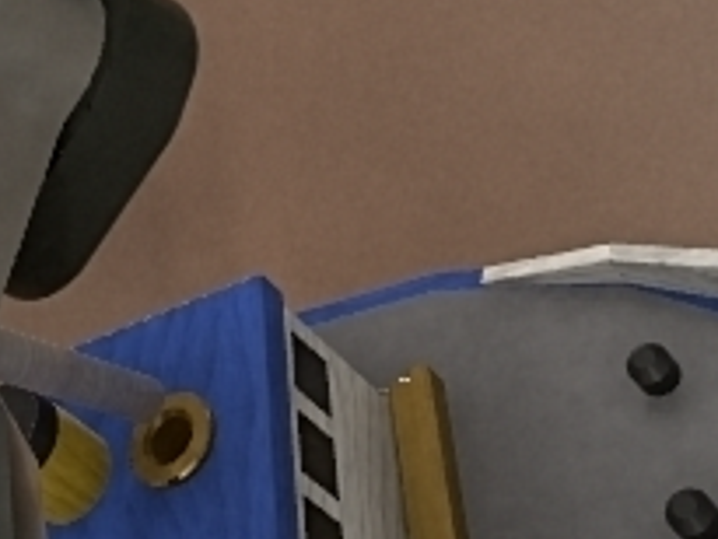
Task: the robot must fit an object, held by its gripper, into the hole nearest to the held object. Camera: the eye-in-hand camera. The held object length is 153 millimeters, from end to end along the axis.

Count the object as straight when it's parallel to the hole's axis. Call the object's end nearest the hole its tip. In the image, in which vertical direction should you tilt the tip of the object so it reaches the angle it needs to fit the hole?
Down

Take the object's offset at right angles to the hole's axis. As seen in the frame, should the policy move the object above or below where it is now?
Below

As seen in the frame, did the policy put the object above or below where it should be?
Above

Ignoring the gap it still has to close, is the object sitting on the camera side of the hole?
No
